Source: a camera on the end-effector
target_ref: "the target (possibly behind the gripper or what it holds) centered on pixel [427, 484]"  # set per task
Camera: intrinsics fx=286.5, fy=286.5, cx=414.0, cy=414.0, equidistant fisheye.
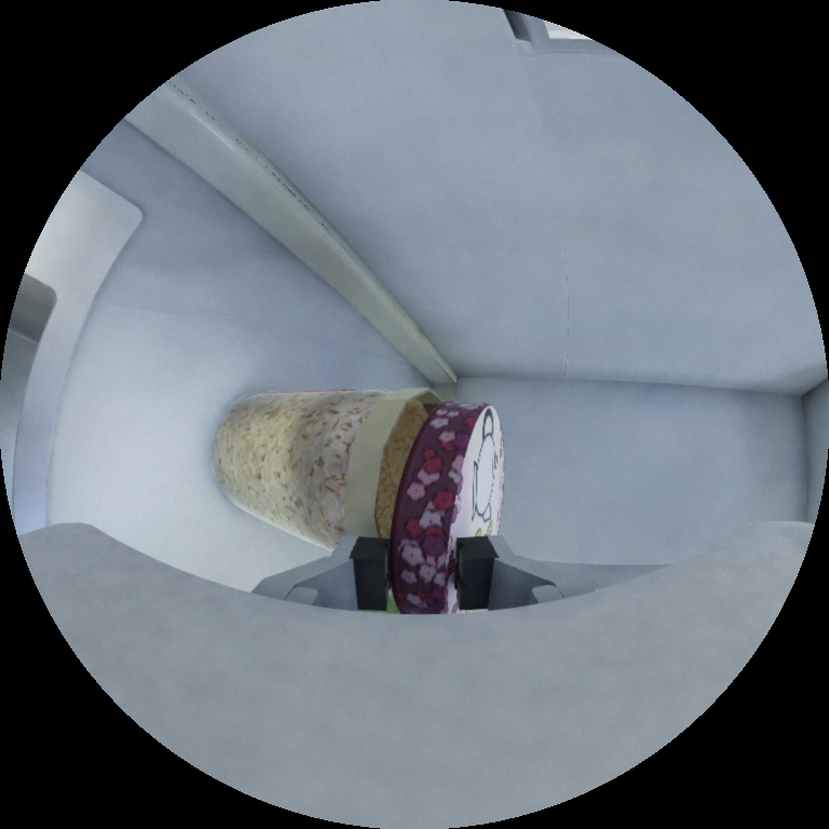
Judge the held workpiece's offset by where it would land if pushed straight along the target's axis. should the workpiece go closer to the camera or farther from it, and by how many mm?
farther from the camera, 6.0 mm
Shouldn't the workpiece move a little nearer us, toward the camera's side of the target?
No
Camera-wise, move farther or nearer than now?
Farther
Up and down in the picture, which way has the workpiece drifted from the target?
Down
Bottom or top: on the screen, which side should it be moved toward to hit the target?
top
